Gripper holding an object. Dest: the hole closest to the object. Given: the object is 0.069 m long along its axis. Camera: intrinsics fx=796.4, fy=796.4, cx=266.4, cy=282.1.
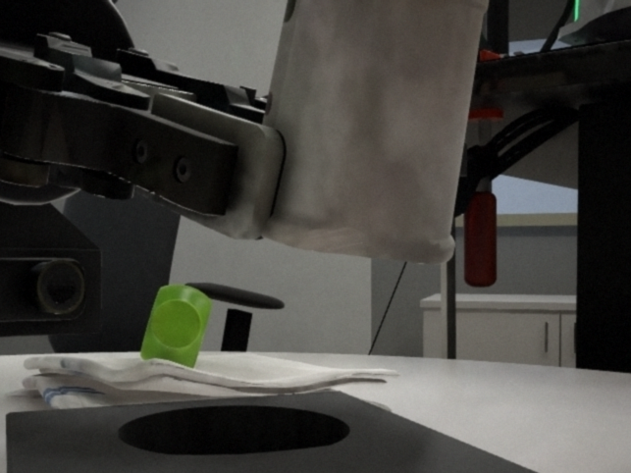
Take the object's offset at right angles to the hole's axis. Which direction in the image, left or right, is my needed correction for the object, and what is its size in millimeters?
Left, 22.3 mm

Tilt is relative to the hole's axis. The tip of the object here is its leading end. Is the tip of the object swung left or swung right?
It's swung left.

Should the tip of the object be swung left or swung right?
It should be swung right.

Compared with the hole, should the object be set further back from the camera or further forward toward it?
Further forward

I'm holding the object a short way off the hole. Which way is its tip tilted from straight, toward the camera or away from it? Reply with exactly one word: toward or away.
away

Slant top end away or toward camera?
away
